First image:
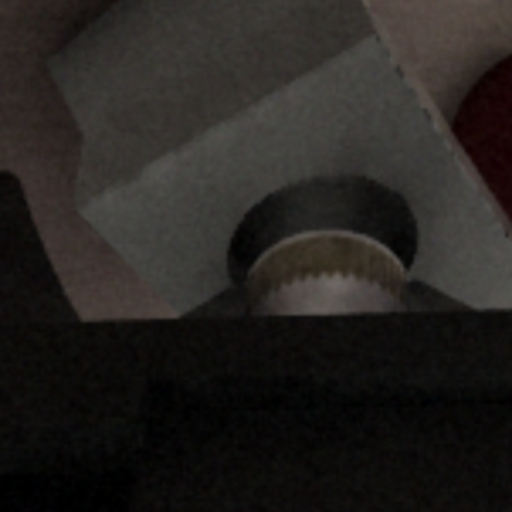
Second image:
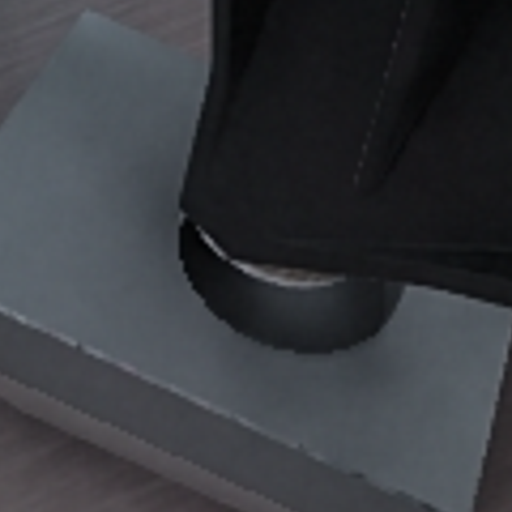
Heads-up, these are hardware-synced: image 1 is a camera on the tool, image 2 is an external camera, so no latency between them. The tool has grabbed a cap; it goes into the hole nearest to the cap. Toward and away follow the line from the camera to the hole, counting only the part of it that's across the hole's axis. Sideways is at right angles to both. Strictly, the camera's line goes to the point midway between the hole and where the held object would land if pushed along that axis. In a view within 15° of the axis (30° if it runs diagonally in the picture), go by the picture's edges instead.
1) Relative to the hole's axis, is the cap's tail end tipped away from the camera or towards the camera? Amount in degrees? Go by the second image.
6 degrees away
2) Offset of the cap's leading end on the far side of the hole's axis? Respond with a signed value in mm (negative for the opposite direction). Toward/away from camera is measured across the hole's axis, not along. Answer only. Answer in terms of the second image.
2.9
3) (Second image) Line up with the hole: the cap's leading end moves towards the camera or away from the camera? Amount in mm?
2.9 mm towards
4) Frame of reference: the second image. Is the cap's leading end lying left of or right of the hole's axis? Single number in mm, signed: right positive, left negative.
-4.9
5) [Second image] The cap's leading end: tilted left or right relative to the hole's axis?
Left
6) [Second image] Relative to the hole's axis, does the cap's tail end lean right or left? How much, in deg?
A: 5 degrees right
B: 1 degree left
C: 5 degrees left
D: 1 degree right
A
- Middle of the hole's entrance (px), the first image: (324, 252)
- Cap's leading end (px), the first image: (326, 292)
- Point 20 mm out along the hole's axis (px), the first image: (344, 345)
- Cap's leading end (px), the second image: (278, 205)
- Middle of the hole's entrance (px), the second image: (293, 247)
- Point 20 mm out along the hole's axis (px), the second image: (333, 168)
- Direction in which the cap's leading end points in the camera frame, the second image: [-0.31, 0.59, 0.74]
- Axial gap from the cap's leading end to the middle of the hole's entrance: 4.0 mm
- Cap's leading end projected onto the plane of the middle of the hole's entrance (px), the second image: (271, 220)
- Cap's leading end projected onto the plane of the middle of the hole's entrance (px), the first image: (323, 275)
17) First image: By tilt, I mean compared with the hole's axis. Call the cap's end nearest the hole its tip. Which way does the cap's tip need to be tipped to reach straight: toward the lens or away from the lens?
Toward the lens, by 2°.
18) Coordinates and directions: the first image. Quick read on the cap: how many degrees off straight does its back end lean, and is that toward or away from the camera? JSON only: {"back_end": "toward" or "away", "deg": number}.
{"back_end": "toward", "deg": 2}
